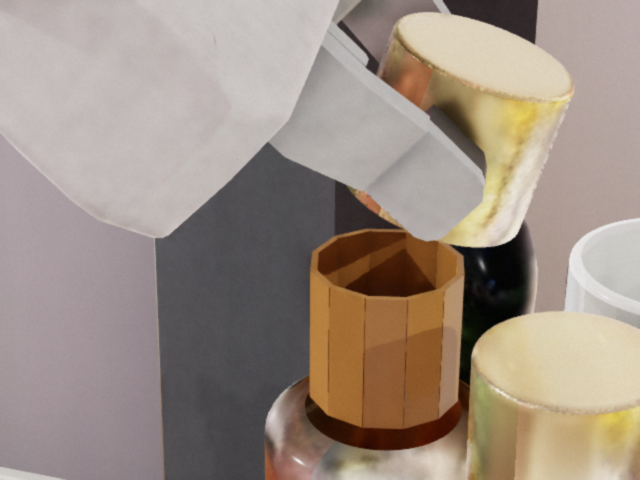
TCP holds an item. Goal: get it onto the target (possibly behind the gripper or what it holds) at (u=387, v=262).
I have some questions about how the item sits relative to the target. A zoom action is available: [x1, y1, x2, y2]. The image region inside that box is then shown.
[250, 20, 640, 410]
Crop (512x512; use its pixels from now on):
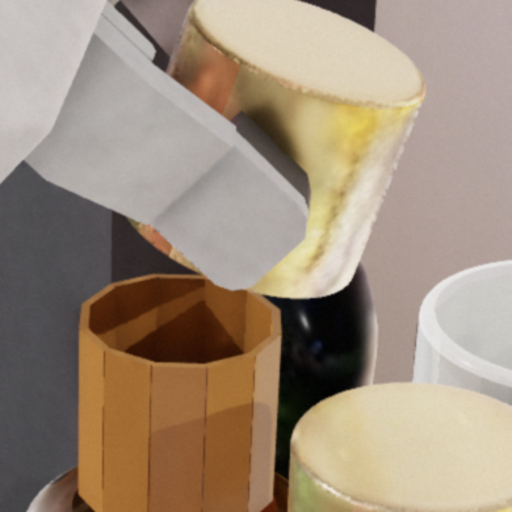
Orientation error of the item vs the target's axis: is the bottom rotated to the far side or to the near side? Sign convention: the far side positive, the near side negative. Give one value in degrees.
1
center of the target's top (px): [180, 317]
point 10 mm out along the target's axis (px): [182, 263]
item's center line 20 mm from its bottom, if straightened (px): [241, 118]
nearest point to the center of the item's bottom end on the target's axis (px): [183, 229]
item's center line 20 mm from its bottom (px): [278, 125]
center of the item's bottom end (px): [237, 232]
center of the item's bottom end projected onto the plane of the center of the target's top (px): [233, 321]
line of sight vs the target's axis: 63 degrees
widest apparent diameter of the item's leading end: 246 px
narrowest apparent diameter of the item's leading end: 101 px
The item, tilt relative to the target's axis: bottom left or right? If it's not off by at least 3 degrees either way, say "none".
left
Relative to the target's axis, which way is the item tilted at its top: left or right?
right
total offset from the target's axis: 9 mm
